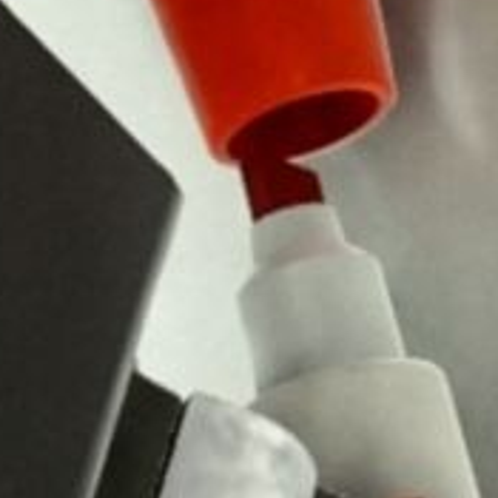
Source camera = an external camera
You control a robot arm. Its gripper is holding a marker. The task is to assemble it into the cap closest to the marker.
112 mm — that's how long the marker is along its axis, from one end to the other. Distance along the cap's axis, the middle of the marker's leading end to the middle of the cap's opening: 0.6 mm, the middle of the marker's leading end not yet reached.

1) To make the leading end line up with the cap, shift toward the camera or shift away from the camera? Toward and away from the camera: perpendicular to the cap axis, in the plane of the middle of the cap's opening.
toward
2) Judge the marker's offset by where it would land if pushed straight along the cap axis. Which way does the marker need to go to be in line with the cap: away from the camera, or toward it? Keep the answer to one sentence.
It needs to go toward the camera.
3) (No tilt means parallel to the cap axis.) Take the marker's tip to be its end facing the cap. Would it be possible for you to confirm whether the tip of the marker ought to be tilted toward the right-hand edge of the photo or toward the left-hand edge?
It ought to be tilted toward the left-hand edge.
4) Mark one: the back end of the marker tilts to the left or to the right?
left
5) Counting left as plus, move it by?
-3.4 mm
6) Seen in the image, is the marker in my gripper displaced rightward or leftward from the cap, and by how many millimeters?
Leftward, 3.4 mm
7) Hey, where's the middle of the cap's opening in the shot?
(302, 126)
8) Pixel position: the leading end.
(263, 156)
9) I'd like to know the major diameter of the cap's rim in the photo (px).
160 px
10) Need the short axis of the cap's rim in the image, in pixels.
55 px
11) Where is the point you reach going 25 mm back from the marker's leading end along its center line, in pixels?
(339, 458)
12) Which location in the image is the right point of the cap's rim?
(379, 101)
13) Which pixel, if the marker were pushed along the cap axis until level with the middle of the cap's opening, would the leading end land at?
(261, 148)
